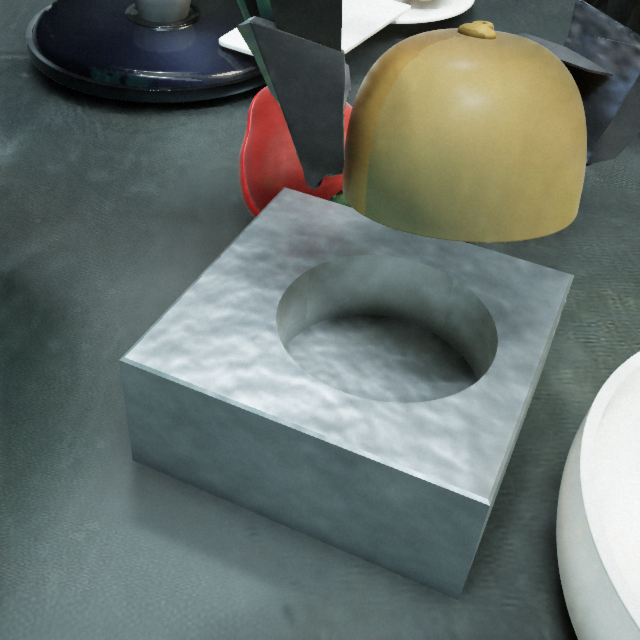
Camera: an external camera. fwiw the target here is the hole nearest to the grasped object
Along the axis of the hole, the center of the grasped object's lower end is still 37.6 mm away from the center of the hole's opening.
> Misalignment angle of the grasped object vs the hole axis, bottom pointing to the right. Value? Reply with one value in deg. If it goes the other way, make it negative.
4.1

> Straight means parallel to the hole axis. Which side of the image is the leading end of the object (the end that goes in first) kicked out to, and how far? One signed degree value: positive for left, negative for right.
-4.1°

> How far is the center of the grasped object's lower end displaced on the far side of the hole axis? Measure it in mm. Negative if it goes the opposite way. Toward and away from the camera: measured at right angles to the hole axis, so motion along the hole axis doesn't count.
-2.8

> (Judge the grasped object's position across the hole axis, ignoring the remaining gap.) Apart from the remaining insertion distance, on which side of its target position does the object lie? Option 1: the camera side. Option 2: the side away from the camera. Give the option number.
1

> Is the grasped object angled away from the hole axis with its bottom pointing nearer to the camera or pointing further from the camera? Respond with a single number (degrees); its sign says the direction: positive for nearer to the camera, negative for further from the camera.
10.8

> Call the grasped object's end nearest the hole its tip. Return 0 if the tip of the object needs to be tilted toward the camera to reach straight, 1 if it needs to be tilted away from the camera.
1

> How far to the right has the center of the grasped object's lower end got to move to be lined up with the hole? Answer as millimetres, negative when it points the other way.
-10.3

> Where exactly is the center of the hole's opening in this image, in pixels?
(387, 321)

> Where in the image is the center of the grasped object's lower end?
(458, 198)

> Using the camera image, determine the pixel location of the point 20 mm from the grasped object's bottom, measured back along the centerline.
(470, 98)

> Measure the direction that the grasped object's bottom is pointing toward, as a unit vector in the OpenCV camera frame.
[-0.03, 0.87, 0.50]

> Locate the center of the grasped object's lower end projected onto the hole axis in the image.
(409, 183)

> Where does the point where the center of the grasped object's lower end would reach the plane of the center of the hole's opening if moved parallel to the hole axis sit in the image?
(430, 337)

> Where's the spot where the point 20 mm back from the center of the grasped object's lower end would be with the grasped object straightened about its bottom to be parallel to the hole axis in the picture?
(477, 106)
